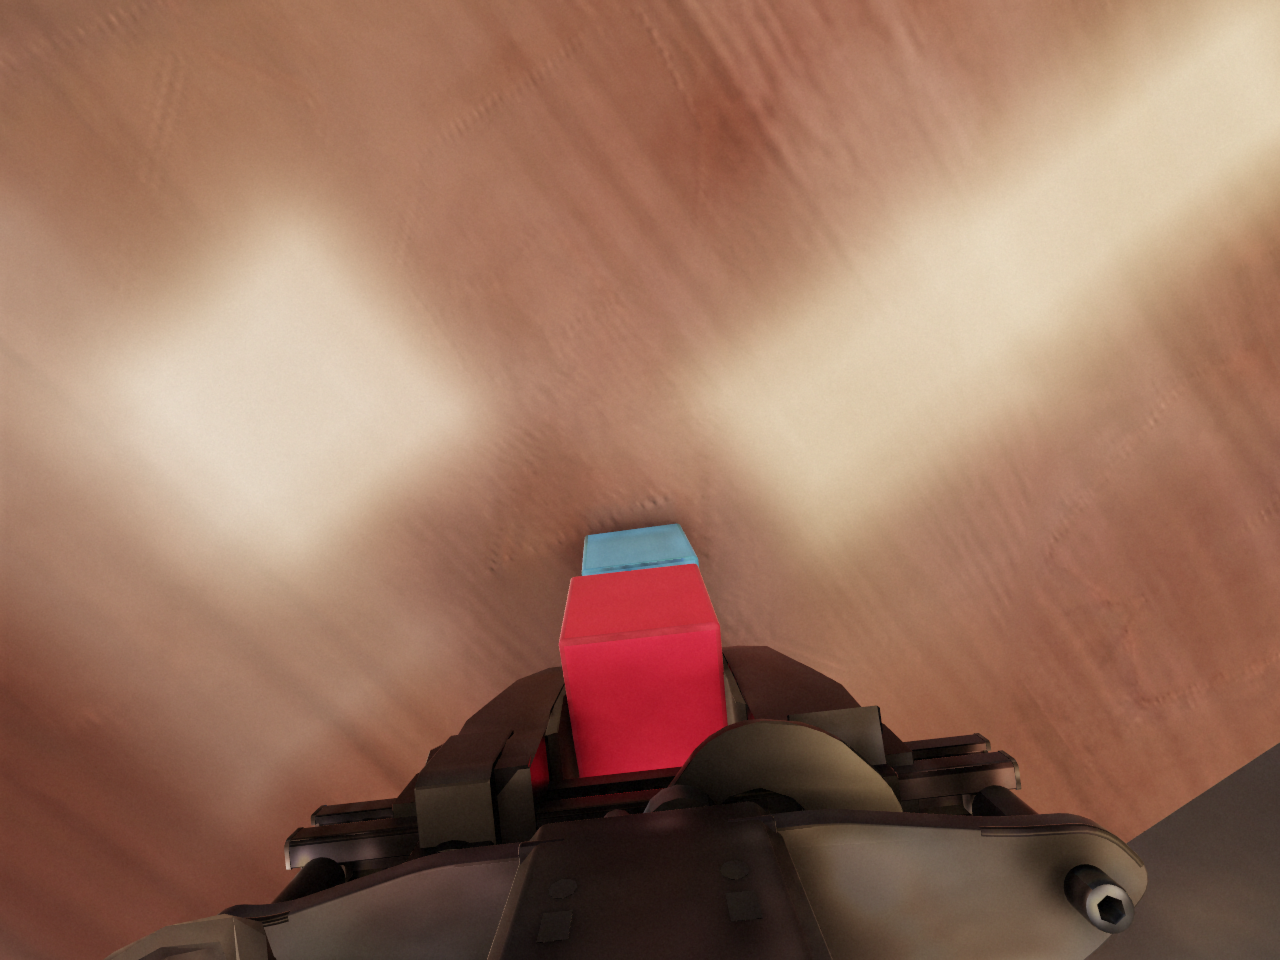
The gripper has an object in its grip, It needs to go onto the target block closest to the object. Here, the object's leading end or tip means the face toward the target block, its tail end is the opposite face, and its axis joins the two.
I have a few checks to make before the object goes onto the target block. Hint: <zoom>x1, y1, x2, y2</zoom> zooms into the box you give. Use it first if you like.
<zoom>370, 420, 850, 900</zoom>
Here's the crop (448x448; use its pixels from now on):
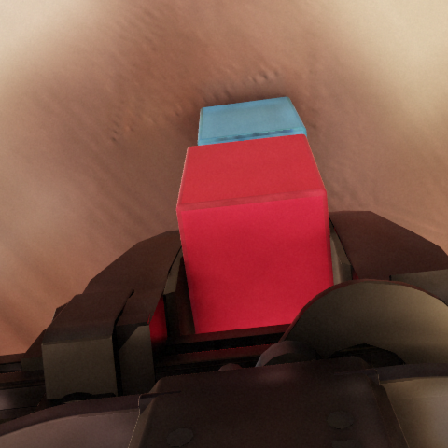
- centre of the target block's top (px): (265, 235)
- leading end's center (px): (259, 252)
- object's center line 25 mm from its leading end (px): (265, 322)
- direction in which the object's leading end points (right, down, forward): [-0.03, -0.24, 0.97]
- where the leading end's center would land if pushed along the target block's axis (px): (255, 224)

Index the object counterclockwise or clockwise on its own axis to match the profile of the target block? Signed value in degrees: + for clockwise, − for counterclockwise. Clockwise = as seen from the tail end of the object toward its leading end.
-1

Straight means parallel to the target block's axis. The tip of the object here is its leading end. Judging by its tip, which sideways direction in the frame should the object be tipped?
Left

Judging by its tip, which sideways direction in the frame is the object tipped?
Right

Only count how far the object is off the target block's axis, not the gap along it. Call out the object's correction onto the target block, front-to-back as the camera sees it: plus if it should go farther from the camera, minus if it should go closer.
+3.8 mm

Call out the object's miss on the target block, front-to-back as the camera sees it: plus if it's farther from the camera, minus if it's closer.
-3.8 mm

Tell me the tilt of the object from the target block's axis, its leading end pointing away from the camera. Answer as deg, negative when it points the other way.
0
